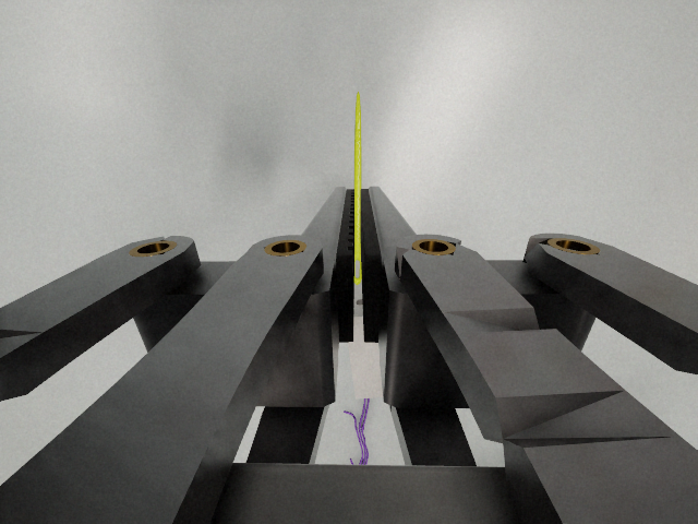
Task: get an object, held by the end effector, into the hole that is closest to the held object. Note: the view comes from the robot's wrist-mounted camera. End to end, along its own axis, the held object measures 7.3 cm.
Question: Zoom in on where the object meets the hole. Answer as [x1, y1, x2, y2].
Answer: [280, 210, 410, 340]
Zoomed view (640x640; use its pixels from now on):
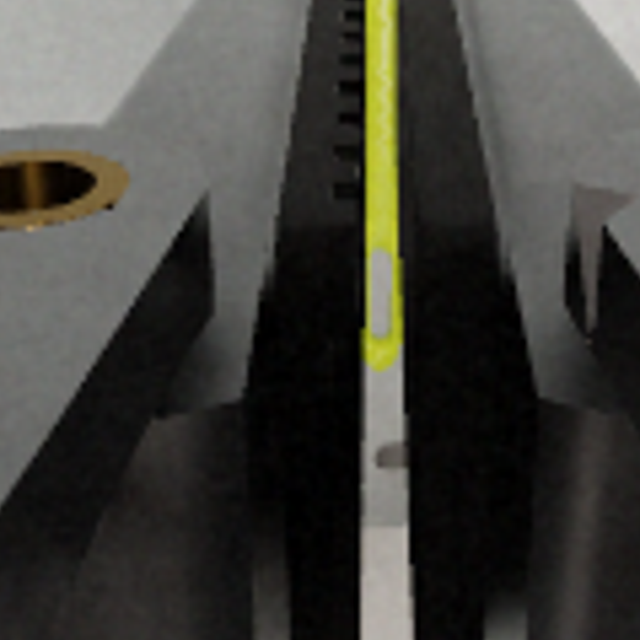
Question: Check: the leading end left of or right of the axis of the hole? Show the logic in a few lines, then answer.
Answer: Leading end at [379, 369], hole at [407, 454]
Gap along the axis ≈ 6.6 mm
Pushed straight in, it lands at [386, 432]
Its miss has a component of 18.0 px left
Scale that way ≈ 11.18 px/mm
Offset = 18.0 / 11.18 = 1.6 mm
Final answer: Left
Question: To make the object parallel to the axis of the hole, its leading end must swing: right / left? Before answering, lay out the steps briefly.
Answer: Leading end at [379, 369]
30 mm back along its center line: [381, 40]
If it were straight, that would be at [342, 42]
The difference has a component of 38.4 px right
At about 12.52 px/mm, that's 38.4 / 12.52 = 3.1 mm
Its back end leans asin(3.1 / 30) = 6° that way, so its leading end points left
Final answer: Right
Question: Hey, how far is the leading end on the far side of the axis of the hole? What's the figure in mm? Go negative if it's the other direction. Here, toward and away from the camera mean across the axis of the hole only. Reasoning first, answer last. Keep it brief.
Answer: Leading end at [379, 369], hole at [407, 454]
Gap along the axis ≈ 6.6 mm
Pushed straight in, it lands at [386, 432]
Its miss has a component of 24.0 px away from the camera
Scale that way ≈ 6.01 px/mm
Offset = 24.0 / 6.01 = 4.0 mm
Final answer: 4.0
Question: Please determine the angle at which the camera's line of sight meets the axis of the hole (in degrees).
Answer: 57 deg
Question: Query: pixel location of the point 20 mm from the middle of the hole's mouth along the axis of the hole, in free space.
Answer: [385, 249]
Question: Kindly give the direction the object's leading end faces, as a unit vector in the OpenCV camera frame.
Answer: [0.01, 0.91, 0.42]
